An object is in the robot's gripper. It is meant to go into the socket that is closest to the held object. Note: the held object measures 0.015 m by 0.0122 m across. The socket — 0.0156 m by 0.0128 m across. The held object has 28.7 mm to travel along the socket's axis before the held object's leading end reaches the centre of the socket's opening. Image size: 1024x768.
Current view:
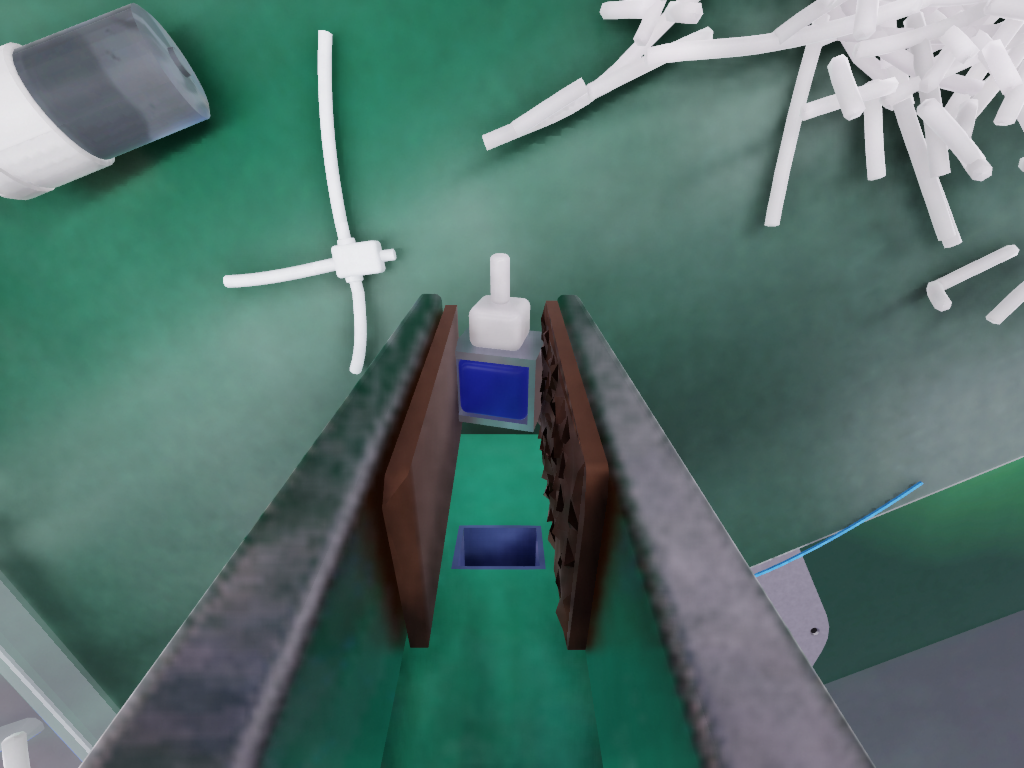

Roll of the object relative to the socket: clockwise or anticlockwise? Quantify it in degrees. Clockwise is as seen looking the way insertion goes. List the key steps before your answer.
Across its leading end, its midline runs from (463, 403) to (539, 414)
Matched to the socket, that would run from (461, 408) to (540, 409)
So it's rolled about 14° clockwise
So: Clockwise, 14°
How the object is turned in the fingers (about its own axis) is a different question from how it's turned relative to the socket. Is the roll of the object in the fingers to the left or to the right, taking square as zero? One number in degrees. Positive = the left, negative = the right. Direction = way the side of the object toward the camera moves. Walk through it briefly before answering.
Across its leading end, its midline runs from (463, 403) to (539, 414)
Square in the fingers, that would run from (461, 409) to (540, 409)
So it's rolled about 15° to the left
So: 15
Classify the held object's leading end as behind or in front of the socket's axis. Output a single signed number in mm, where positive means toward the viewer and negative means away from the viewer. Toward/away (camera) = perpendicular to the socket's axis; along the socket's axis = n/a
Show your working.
Leading end at (500, 409), socket at (499, 545)
Gap along the axis ≈ 28.7 mm
Pushed straight in, it lands at (501, 540)
Its miss has a component of 5.2 px away from the viewer
Scale that way ≈ 2.95 px/mm
Offset = 5.2 / 2.95 = 1.8 mm
So: -1.8
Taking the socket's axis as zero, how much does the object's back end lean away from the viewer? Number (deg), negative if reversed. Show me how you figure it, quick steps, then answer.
If it were straight, the object would be seen about 71° from end-on
It's seen about 58° from end-on
Its back end leans 71 - 58 = 13° toward the viewer, so its leading end points away from the viewer
So: -13
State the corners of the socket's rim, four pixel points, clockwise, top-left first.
(463, 527), (536, 527), (539, 566), (457, 566)
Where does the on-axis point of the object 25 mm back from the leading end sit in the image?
(500, 279)
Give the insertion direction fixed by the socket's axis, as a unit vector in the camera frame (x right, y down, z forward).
[-0.01, 0.96, 0.28]
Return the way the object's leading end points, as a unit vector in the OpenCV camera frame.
[-0.01, 0.88, 0.48]
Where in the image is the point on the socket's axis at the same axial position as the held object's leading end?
(499, 412)
